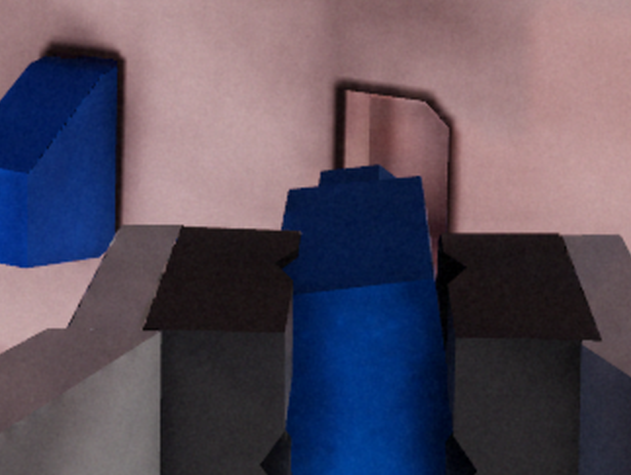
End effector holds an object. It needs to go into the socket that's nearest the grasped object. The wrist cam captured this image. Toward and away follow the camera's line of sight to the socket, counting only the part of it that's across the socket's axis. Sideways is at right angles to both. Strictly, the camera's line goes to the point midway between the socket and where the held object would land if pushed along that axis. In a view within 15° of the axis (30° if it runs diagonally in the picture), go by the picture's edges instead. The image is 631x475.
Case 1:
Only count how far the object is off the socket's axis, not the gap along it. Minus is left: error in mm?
1.0 mm
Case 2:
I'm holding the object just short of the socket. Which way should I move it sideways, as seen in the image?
Left.
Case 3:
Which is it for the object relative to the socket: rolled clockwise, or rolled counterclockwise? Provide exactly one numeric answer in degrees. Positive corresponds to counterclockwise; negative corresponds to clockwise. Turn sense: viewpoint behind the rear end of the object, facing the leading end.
9
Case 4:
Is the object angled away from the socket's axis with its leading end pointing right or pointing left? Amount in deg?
14° left
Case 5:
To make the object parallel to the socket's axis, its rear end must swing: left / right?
left
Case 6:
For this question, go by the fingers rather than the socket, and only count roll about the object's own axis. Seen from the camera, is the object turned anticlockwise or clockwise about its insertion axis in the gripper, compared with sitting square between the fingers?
Anticlockwise
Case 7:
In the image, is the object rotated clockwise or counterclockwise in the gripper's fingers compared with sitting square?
counterclockwise
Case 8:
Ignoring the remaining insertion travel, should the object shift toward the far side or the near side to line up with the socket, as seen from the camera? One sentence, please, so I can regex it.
It should shift toward the near side.
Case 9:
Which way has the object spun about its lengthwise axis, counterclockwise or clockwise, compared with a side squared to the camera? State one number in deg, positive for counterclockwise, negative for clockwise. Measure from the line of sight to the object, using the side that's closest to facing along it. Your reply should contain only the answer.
8
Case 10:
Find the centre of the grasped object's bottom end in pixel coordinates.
[371, 250]
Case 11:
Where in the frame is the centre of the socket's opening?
[393, 191]
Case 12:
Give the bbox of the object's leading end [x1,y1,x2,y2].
[320, 164, 419, 338]
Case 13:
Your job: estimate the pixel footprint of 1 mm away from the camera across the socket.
8.9
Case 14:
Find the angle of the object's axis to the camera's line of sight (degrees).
28
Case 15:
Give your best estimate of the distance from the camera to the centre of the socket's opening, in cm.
11.6 cm
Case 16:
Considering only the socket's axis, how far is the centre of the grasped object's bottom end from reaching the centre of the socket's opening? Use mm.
9.5 mm
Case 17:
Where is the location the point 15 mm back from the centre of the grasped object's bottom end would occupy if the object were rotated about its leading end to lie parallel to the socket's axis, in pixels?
[324, 335]
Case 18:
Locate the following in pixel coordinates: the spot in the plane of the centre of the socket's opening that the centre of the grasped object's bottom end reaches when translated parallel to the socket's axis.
[394, 208]
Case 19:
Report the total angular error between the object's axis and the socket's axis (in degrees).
15
